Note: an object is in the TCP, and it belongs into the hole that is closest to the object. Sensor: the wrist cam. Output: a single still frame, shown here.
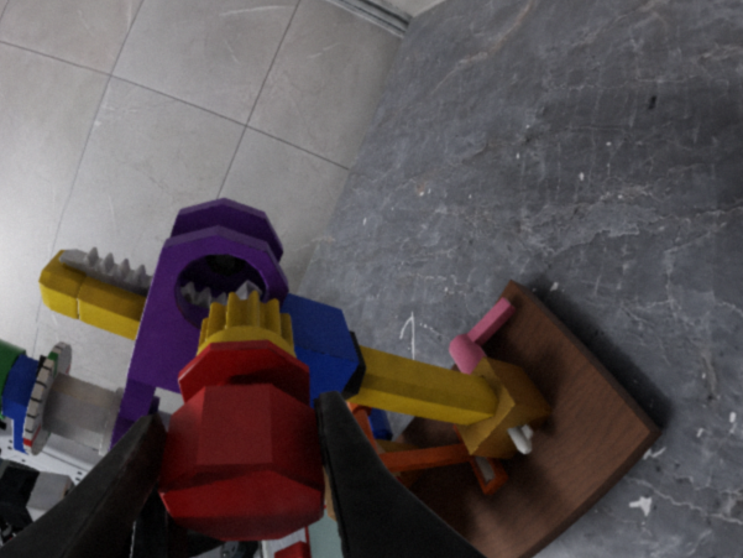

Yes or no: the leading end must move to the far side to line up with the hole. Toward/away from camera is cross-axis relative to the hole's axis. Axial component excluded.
no

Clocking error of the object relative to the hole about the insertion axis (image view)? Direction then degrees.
CW 19 deg

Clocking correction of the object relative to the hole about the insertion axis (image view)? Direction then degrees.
CCW 19 deg

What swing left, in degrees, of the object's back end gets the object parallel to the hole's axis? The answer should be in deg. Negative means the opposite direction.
-1

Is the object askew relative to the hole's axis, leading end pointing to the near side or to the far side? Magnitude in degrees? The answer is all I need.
near side, 3°

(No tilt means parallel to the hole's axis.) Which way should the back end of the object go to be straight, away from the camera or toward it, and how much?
Toward the camera, 3 degrees.

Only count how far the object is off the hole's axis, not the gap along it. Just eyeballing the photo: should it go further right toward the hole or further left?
It should go further left.

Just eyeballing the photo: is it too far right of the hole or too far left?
It's too far right.
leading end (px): (248, 287)
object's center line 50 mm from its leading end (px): (245, 392)
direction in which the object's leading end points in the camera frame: [-0.04, -0.43, 0.90]
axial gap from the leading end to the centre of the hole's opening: 13.6 mm
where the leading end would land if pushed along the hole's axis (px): (248, 268)
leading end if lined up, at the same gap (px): (224, 274)
